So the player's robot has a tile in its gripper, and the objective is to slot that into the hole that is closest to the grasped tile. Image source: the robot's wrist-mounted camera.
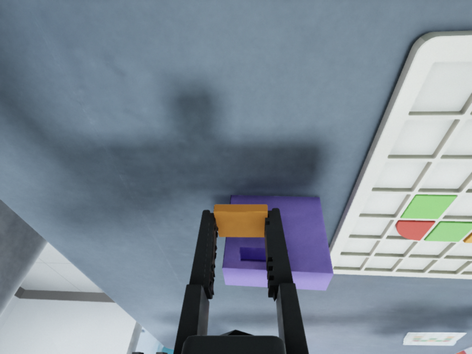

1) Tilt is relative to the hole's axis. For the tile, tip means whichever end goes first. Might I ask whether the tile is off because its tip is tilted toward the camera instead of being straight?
No

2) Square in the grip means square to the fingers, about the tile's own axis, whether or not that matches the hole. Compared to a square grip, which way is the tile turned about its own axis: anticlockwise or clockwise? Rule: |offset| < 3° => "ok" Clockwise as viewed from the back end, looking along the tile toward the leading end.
ok

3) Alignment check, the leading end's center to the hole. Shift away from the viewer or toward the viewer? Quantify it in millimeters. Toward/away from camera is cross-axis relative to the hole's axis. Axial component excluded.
Away, 1.2 mm

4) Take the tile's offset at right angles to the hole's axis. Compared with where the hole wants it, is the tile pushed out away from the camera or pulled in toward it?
Pulled in

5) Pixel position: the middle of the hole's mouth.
(263, 254)

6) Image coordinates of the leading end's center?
(242, 233)

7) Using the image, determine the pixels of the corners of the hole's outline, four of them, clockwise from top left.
(239, 247), (288, 249), (289, 263), (238, 260)

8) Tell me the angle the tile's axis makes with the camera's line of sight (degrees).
28°

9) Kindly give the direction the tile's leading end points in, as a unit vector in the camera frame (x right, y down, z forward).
[0.06, 0.64, 0.77]

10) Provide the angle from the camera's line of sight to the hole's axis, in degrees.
28°

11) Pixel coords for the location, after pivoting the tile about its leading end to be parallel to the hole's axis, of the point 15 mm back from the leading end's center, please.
(241, 218)

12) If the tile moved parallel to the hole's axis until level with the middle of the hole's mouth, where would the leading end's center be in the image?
(244, 256)
